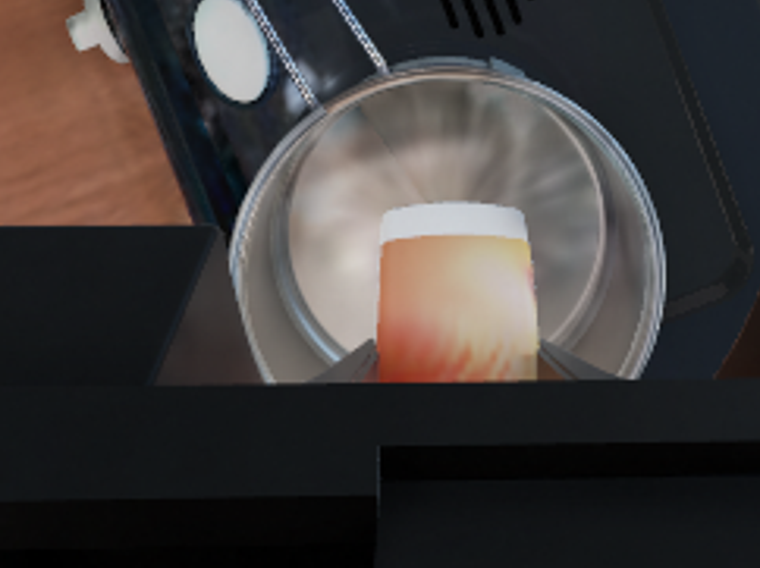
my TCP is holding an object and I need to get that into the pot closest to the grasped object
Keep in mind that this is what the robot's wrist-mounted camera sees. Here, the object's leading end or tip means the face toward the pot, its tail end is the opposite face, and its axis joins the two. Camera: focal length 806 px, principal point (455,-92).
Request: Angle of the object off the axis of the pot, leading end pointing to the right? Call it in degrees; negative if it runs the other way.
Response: 0

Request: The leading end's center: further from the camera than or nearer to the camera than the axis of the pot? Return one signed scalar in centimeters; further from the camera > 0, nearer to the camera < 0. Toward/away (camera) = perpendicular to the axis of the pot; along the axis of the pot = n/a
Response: +0.05

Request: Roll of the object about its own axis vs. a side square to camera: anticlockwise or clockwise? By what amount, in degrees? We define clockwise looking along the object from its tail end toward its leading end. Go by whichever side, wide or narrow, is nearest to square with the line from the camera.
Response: clockwise, 3°

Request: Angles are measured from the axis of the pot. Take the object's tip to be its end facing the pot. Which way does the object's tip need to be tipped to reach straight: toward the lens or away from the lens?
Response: Toward the lens, by 4°.
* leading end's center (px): (452,351)
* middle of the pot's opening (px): (449,285)
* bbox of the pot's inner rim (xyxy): [242, 80, 652, 486]
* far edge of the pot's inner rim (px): (460,486)
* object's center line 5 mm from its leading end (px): (453,364)
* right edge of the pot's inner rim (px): (654,271)
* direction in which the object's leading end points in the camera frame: [-0.03, 0.03, 1.00]
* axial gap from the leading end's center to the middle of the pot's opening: 2.44 cm
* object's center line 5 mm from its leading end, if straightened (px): (453,366)
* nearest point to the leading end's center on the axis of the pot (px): (452,348)
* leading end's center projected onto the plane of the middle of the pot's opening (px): (449,287)
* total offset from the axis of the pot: 0.05 cm
